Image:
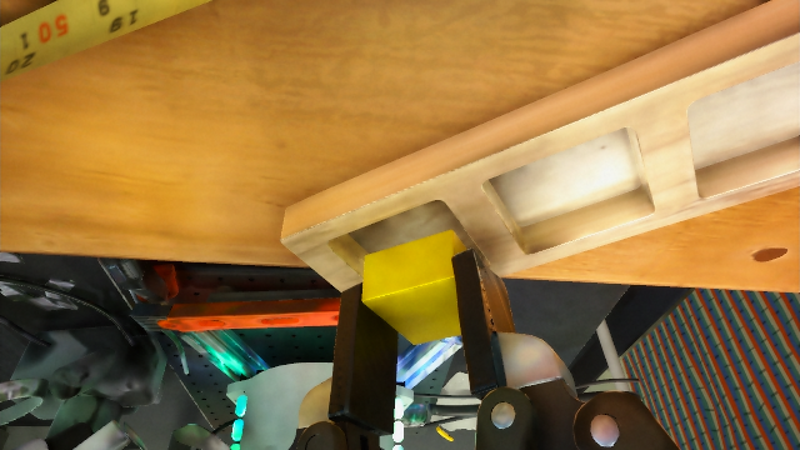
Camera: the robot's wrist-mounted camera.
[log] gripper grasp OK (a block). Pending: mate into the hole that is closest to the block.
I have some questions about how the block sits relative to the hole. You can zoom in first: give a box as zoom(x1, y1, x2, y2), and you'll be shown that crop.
zoom(220, 60, 610, 450)
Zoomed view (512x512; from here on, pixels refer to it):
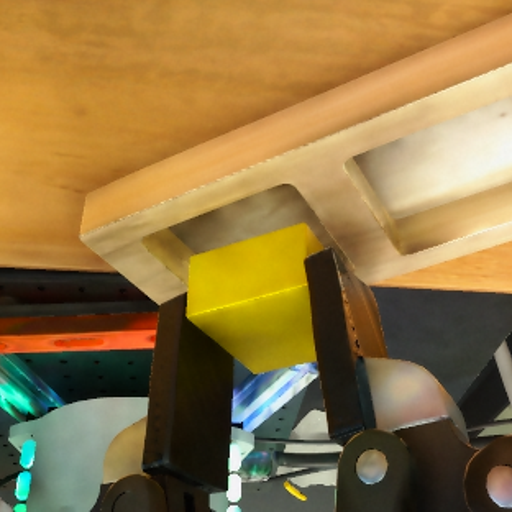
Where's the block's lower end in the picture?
(277, 274)
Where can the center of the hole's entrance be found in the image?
(250, 255)
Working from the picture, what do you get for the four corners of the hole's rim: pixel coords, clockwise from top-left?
(135, 239), (290, 180), (357, 270), (220, 313)
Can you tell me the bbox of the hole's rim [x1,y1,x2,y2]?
[135, 180, 357, 313]
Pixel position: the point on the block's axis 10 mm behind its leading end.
(278, 312)
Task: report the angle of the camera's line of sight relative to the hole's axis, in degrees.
54
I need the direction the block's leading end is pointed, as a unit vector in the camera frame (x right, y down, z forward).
[0.00, -0.79, 0.61]
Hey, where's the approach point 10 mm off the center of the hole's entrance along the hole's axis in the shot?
(252, 291)
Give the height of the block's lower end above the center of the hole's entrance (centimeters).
0.61
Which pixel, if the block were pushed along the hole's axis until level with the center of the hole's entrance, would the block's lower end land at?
(275, 253)
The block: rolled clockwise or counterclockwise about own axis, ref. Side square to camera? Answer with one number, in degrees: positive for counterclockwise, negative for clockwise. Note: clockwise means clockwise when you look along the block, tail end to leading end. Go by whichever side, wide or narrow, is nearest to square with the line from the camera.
24
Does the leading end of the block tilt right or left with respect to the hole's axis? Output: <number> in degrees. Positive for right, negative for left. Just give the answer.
1
